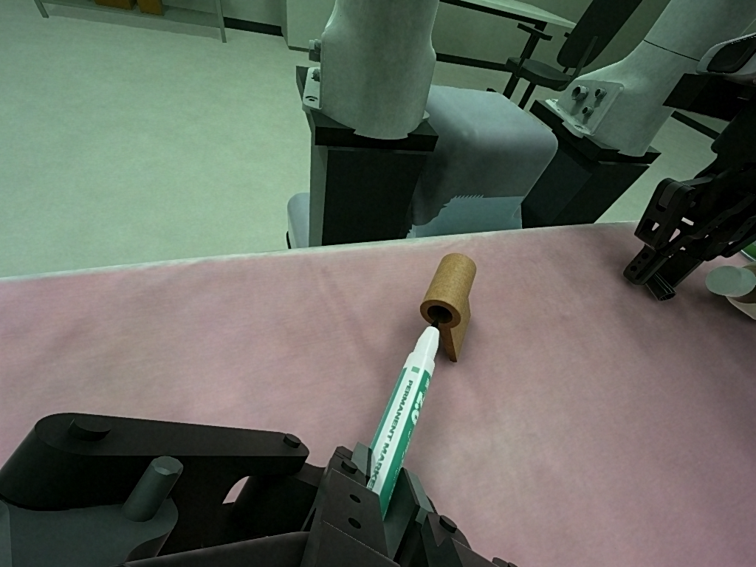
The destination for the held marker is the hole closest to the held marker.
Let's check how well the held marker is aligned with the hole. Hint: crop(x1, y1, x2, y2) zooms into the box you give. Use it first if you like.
crop(380, 290, 480, 390)
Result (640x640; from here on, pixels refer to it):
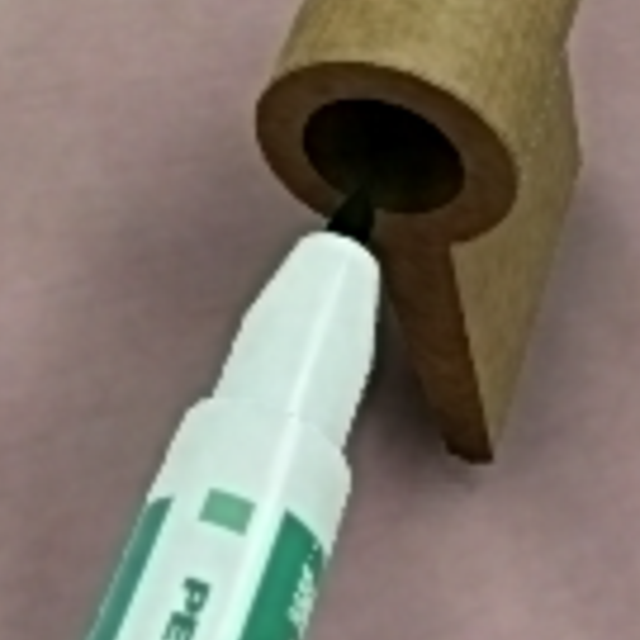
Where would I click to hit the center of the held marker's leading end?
(363, 191)
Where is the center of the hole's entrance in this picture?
(381, 157)
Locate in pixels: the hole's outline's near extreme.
(401, 106)
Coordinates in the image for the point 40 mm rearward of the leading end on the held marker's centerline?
(233, 538)
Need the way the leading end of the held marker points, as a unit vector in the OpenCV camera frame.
[0.41, -0.65, 0.65]
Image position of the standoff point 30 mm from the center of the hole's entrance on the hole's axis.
(285, 405)
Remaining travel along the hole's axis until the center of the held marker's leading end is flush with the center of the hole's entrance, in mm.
2.4 mm
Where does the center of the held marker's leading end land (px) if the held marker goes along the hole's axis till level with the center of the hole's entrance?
(370, 173)
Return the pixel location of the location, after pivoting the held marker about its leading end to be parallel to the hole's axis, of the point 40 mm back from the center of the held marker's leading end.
(228, 539)
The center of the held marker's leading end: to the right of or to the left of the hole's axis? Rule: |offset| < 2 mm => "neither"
neither
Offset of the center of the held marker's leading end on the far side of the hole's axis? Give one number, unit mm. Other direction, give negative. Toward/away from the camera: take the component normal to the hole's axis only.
3.0
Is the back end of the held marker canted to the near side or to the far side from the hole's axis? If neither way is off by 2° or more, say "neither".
neither
